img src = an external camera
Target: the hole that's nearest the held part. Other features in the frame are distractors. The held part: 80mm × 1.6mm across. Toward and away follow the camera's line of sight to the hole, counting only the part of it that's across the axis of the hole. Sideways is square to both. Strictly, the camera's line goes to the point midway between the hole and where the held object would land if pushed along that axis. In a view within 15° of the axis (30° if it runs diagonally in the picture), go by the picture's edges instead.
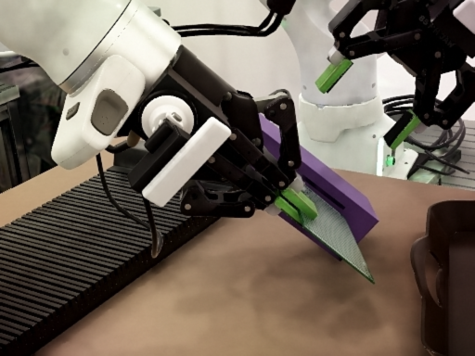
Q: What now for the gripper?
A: Turn the held part 2° counterclockwise, as seen from its back end. Move the held part 2 mm right and 3 mm to the far side. Then slide it straight in.

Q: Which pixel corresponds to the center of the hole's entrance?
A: (312, 184)

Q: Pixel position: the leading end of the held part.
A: (313, 192)

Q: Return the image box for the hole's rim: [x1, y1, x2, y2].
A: [278, 157, 345, 210]

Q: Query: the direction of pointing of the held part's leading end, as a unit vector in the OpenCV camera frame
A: [-0.09, -0.40, 0.91]

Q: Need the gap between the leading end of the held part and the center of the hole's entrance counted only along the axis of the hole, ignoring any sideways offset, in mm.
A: 25 mm

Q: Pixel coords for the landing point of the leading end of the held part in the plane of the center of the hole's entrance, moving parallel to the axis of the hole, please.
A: (309, 181)
